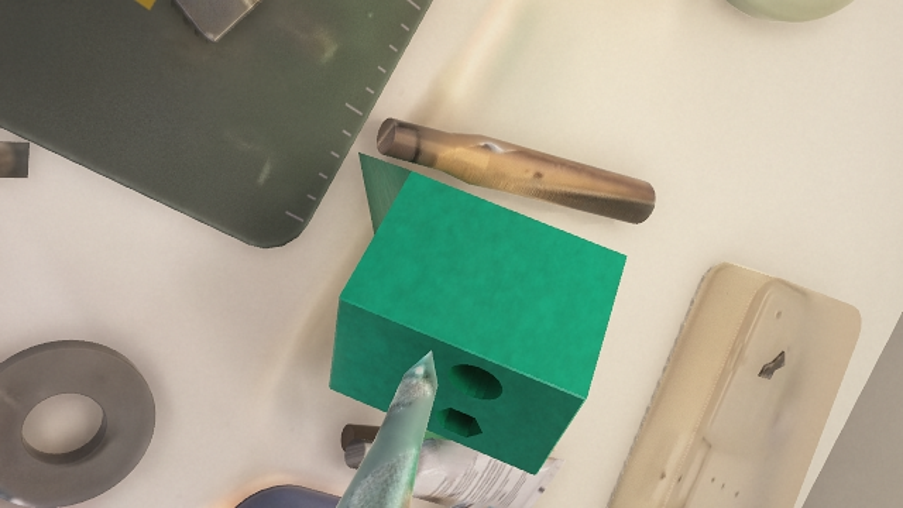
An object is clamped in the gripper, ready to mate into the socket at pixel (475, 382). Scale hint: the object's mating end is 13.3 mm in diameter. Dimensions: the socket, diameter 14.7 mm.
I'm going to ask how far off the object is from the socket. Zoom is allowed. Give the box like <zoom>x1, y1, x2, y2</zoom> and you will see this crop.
<zoom>310, 68, 750, 508</zoom>
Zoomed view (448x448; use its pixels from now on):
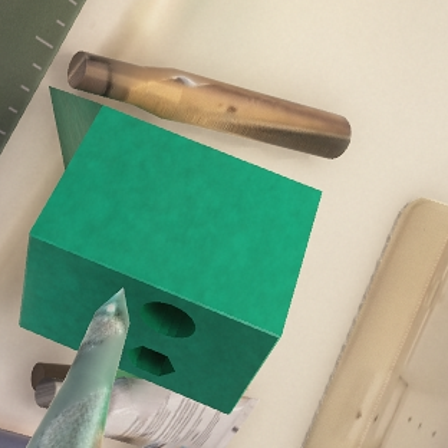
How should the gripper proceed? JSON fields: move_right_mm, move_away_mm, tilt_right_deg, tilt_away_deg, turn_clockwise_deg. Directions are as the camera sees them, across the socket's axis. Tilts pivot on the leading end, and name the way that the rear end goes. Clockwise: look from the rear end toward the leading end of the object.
{"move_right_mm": 12.8, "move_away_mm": 18.7, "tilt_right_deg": -4, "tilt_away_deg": 4, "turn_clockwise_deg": 0}
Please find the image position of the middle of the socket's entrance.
(167, 320)
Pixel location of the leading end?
(123, 287)
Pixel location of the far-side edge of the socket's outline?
(161, 333)
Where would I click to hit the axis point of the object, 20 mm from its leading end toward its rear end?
(97, 360)
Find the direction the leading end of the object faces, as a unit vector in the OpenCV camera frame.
[0.26, -0.69, 0.68]
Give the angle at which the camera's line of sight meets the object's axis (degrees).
54
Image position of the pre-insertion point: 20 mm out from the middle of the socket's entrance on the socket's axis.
(140, 388)
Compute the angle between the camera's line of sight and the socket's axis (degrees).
59
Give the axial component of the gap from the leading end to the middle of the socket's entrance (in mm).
7.9
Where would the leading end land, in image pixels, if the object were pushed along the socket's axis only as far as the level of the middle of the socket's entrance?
(135, 261)
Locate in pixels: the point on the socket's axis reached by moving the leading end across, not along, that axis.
(157, 346)
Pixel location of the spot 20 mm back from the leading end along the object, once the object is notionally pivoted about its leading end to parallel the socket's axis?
(90, 360)
